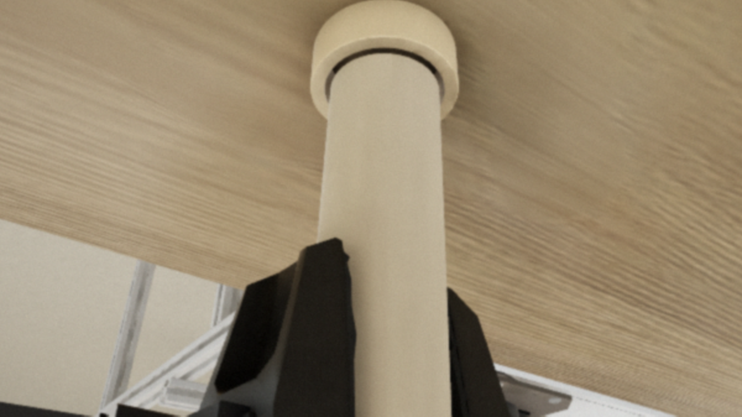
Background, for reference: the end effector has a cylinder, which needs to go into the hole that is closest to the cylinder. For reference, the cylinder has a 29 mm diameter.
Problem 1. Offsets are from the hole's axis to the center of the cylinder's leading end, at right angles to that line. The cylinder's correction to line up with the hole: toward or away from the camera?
Away
